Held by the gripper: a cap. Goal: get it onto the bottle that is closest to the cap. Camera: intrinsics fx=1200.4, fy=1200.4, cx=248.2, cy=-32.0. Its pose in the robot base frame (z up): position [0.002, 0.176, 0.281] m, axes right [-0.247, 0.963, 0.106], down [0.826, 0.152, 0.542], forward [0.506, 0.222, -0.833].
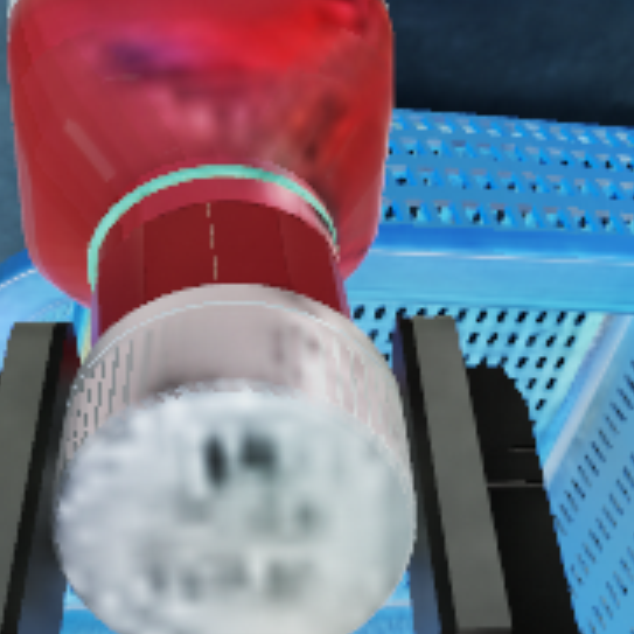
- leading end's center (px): (235, 427)
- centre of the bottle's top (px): (225, 373)
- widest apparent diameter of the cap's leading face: 336 px
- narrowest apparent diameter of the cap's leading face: 273 px
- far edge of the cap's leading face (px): (245, 557)
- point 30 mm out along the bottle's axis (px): (251, 607)
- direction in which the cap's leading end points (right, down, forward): [0.00, -0.34, 0.94]
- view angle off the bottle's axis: 51.8°
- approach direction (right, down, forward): [-0.11, -0.54, 0.83]
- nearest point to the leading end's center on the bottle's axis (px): (233, 439)
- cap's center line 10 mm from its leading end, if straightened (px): (243, 504)
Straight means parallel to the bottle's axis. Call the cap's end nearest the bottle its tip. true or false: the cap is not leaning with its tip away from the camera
false
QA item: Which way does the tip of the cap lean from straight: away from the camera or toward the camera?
The tip leans 13.8° away from the camera.
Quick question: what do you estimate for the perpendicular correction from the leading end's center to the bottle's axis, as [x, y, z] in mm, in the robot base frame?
[2.2, 0.3, 0.0]
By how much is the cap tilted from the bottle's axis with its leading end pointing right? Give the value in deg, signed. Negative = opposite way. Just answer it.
5.0
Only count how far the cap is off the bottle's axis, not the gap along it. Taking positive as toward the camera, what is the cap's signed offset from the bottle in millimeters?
+2 mm
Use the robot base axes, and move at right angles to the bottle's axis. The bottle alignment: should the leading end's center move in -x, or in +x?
+x
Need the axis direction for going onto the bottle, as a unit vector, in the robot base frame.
[0.00, 0.00, -1.00]
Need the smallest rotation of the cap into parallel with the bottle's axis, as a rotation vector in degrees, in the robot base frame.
[-9, 12, 0]
